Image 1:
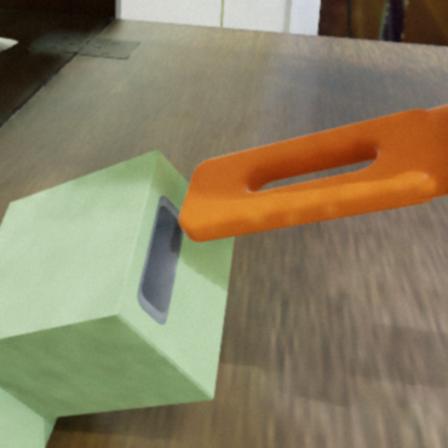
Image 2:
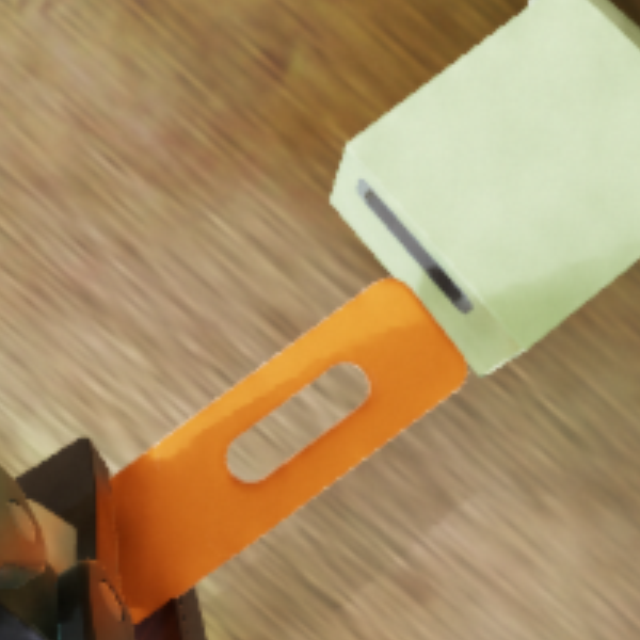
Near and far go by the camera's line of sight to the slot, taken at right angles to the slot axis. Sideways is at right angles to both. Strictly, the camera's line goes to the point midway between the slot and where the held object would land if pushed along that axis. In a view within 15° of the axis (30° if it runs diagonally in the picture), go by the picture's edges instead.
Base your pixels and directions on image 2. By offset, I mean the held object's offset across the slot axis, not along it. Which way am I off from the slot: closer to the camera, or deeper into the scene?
Closer to the camera.
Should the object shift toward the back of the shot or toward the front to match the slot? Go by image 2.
Toward the back
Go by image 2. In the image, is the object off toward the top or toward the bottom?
Bottom
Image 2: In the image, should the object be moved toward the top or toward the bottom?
Top
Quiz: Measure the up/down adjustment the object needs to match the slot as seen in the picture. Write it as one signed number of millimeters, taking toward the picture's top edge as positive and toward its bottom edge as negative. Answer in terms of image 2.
+11.2 mm
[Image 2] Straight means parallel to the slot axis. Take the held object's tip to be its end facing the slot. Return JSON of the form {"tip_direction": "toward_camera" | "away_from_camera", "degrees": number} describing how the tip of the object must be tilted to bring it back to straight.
{"tip_direction": "away_from_camera", "degrees": 4.1}
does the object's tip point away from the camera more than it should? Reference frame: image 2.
no
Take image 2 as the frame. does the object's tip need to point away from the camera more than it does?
yes
